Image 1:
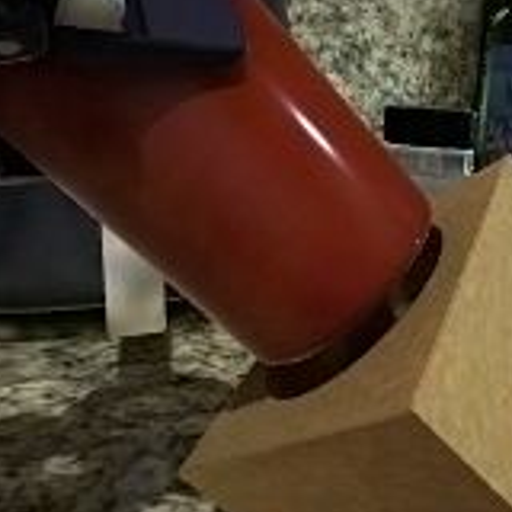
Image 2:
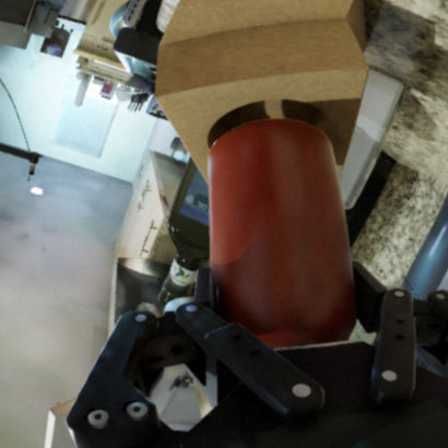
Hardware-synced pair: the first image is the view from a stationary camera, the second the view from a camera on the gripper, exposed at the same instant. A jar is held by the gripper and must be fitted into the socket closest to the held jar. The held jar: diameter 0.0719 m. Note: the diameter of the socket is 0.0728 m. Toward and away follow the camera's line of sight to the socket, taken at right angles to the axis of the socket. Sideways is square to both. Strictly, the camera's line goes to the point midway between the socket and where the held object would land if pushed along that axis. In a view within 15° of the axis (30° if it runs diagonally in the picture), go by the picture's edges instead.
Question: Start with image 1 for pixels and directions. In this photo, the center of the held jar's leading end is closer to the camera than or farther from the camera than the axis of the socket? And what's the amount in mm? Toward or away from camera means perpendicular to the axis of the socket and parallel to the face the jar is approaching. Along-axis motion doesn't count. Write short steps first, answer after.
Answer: Image 1: leading end at (349, 280), socket at (352, 303)
Image 2: leading end at (269, 152), socket at (271, 139)
Let g be the gap along the axis, d the offset away from image 1's camera, and s the offset to the right in image 1
s ≈ 4.4 mm
In image 1 it looks 6.0 mm out along the axis: 0.95 g + 0.32 d = 6.0
In image 2 it looks -1.7 mm across the axis (right is positive): 0.74 d - 0.68 s = -1.7
Solving: g = 5.7 mm, d = 1.7 mm
Answer: 1.7 mm farther

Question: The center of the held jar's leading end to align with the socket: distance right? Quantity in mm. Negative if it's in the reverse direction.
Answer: -4.4
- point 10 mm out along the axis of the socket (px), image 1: (331, 281)
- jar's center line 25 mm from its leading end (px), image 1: (294, 224)
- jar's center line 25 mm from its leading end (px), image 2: (274, 191)
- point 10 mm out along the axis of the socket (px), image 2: (273, 154)
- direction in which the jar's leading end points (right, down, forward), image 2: [-0.02, -0.96, 0.29]
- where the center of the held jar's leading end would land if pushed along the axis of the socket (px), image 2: (268, 143)
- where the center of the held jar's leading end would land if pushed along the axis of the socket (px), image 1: (361, 292)
